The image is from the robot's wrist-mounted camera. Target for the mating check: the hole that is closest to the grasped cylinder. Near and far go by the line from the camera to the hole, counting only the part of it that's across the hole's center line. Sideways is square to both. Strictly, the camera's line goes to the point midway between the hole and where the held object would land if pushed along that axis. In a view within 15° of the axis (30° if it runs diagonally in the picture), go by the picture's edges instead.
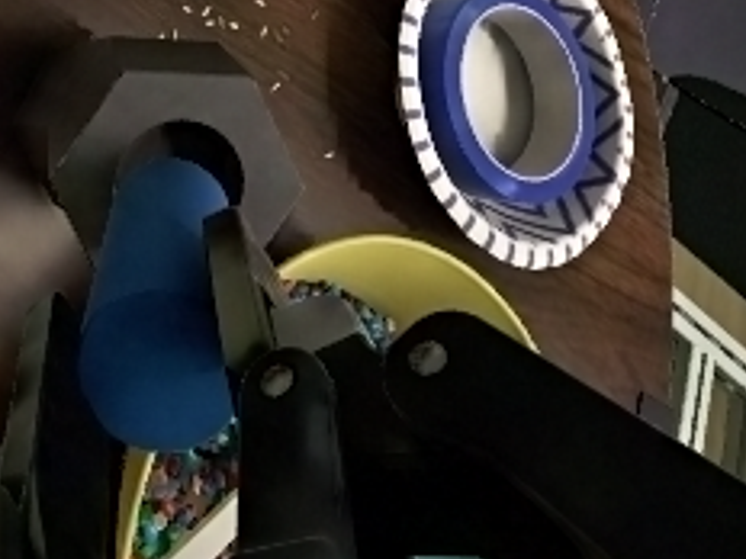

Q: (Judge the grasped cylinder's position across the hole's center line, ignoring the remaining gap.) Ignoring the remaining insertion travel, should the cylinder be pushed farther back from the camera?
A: No.
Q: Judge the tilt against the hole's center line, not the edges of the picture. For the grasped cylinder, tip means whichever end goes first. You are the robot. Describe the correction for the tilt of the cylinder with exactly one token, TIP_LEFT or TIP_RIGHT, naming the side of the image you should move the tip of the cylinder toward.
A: TIP_LEFT
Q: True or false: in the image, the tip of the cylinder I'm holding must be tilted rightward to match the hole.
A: False
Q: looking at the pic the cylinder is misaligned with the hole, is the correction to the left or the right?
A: to the right
